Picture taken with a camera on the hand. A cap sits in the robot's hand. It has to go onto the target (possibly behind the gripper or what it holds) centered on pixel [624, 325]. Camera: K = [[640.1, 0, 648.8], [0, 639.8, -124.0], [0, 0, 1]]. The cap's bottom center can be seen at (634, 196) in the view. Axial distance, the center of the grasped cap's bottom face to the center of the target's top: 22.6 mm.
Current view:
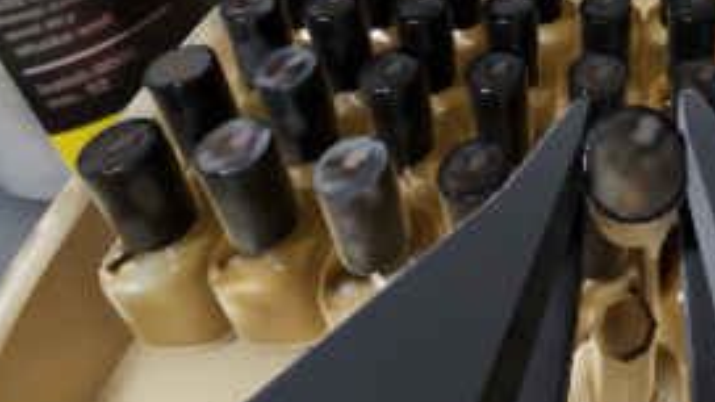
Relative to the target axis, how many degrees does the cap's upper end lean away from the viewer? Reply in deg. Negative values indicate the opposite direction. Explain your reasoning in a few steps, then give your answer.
If it were straight, the cap would be seen about 34° from end-on
It's seen about 9° from end-on
Its upper end leans 34 - 9 = 25° toward the viewer, so its bottom points away from the viewer
Answer: -25
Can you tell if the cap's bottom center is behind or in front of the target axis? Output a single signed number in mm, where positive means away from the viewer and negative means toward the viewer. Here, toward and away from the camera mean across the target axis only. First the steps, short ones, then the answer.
Bottom at (634, 196), target at (624, 325)
Gap along the axis ≈ 22.6 mm
Pushed straight on, it lands at (632, 269)
Its miss has a component of 56.3 px away from the viewer
Scale that way ≈ 5.67 px/mm
Offset = 56.3 / 5.67 = 9.9 mm
Answer: 9.9
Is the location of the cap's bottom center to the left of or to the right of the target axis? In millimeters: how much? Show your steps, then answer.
Bottom at (634, 196), target at (624, 325)
Gap along the axis ≈ 22.6 mm
Pushed straight on, it lands at (632, 269)
Its miss has a component of 7.3 px to the right
Scale that way ≈ 5.33 px/mm
Offset = 7.3 / 5.33 = 1.4 mm
Answer: Right, 1.4 mm
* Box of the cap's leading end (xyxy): [589, 149, 678, 248]
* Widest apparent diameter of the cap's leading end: 99 px
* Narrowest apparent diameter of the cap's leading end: 89 px
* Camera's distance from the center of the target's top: 14.1 cm
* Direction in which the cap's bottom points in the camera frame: [-0.02, 0.58, 0.81]
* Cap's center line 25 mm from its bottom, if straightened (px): (636, 98)
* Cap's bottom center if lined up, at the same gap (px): (625, 253)
